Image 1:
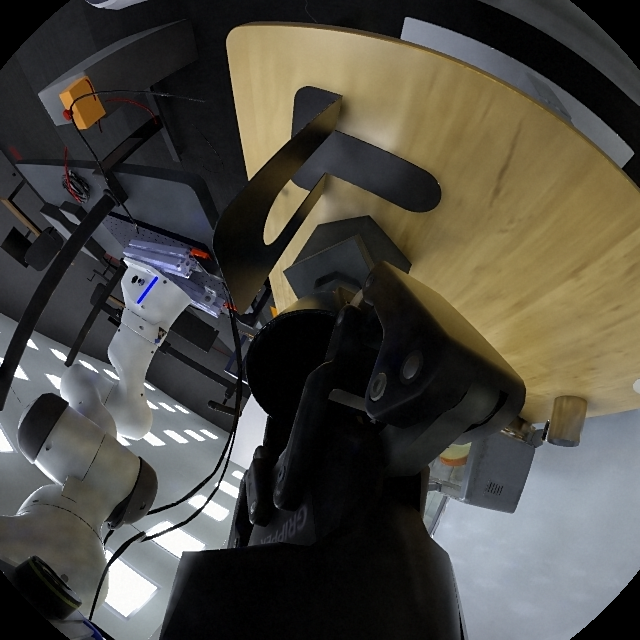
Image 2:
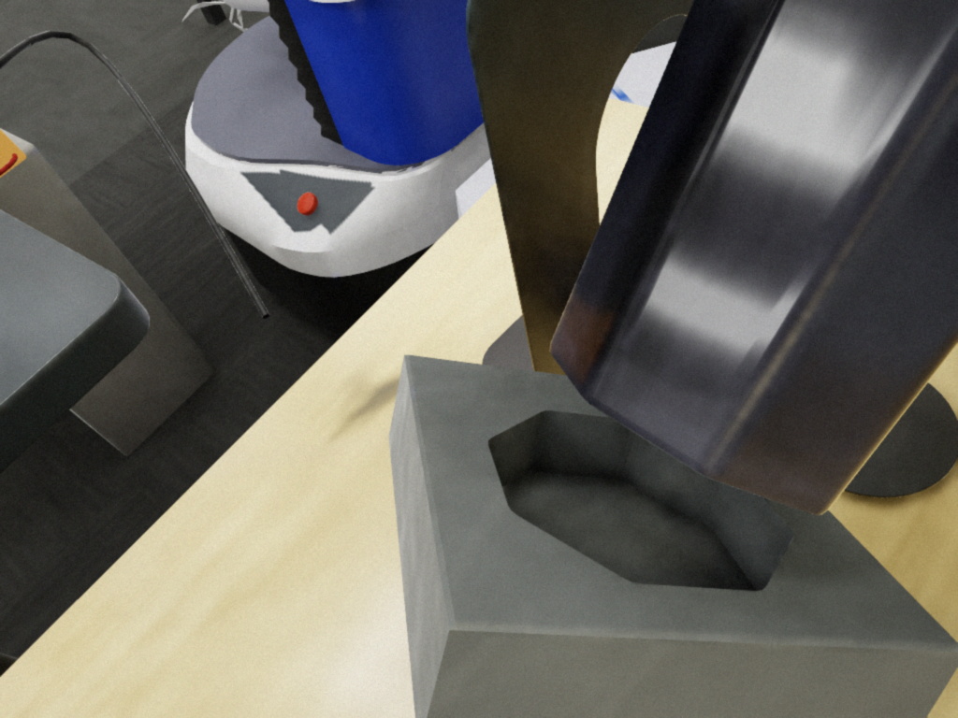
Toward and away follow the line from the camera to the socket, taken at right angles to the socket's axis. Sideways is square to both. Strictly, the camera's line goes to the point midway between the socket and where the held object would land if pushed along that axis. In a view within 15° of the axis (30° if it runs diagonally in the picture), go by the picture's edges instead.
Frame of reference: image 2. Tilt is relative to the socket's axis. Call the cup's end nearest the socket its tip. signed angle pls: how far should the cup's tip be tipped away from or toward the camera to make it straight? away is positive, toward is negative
+9°

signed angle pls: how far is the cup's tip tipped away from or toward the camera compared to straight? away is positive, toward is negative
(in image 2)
-9°

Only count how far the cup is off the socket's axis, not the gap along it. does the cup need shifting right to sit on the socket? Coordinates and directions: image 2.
no

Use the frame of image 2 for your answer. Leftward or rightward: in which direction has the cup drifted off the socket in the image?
Rightward

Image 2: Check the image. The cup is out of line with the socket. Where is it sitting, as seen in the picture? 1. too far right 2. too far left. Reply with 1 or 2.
1

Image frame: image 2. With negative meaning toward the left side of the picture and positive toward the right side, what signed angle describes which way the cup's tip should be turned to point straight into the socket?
+9°

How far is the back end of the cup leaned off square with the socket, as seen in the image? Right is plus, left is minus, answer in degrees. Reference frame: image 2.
9°

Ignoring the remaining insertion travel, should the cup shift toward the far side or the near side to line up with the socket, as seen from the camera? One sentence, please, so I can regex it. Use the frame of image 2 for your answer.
It should shift toward the far side.

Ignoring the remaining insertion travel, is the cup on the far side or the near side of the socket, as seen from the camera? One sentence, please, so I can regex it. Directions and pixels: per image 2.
It is on the near side.
